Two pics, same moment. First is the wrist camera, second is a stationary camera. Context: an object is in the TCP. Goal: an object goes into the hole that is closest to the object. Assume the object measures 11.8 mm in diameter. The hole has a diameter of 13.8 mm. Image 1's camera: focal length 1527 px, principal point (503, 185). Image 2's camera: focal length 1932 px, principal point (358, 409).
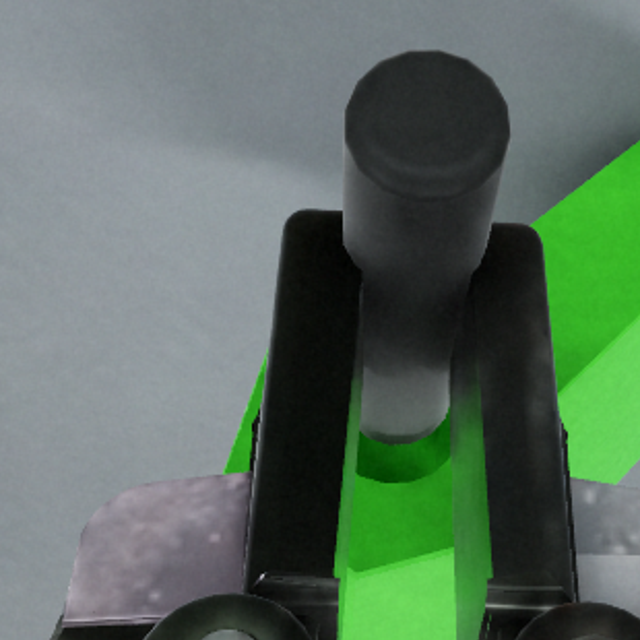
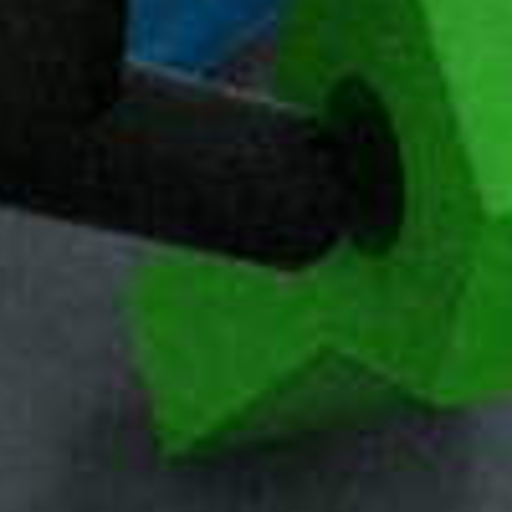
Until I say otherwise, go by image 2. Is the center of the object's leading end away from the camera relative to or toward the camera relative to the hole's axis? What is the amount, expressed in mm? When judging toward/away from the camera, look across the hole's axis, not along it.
1.4 mm away
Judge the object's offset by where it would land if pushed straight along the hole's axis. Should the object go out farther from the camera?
No
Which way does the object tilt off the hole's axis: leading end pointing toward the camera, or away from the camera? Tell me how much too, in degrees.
15.3° away
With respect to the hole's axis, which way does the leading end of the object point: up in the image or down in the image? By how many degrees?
19.7° down
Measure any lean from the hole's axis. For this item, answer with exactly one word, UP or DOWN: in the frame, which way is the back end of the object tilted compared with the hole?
UP
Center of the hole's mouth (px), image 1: (392, 432)
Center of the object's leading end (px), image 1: (396, 396)
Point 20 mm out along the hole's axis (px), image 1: (404, 303)
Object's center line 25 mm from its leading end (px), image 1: (404, 320)
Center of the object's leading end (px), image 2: (318, 197)
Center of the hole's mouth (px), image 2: (361, 166)
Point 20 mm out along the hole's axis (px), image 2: (109, 210)
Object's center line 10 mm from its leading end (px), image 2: (209, 169)
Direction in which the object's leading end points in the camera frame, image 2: [0.77, 0.13, 0.62]
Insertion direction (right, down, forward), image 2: [0.90, -0.21, 0.40]
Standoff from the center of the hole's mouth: 3.3 mm
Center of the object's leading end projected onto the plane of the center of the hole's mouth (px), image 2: (358, 190)
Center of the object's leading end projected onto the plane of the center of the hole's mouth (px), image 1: (394, 416)
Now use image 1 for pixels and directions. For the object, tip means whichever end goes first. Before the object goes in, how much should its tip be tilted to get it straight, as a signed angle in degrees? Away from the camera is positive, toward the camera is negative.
-24.7°
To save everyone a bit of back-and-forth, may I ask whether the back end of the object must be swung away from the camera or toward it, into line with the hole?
Away
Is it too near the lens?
No
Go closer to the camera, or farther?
Closer.
